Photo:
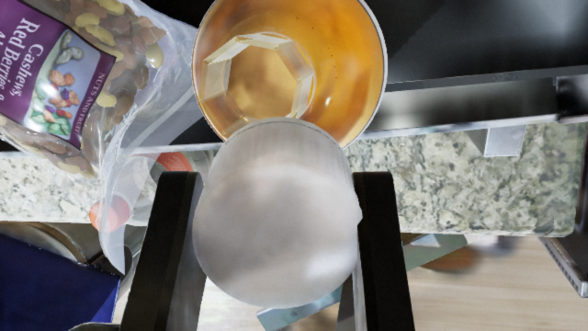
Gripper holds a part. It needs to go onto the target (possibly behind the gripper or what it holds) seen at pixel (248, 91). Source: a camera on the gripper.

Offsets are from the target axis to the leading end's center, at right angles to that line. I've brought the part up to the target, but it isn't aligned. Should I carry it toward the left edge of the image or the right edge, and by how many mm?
The left edge, 9.8 mm
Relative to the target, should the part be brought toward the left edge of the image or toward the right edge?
It should be brought toward the left edge.
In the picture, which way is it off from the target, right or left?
right
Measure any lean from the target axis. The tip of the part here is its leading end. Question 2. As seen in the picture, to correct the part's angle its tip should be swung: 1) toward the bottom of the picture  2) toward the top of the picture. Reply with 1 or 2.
1
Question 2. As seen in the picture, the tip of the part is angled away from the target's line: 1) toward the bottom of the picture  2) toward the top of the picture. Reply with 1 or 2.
2
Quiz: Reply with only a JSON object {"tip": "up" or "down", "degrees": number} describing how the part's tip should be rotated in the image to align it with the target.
{"tip": "down", "degrees": 6}
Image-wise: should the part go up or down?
Up
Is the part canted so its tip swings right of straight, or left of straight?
Left
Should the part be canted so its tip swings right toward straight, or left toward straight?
Right
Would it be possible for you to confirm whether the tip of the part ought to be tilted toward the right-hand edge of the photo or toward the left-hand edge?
It ought to be tilted toward the right-hand edge.
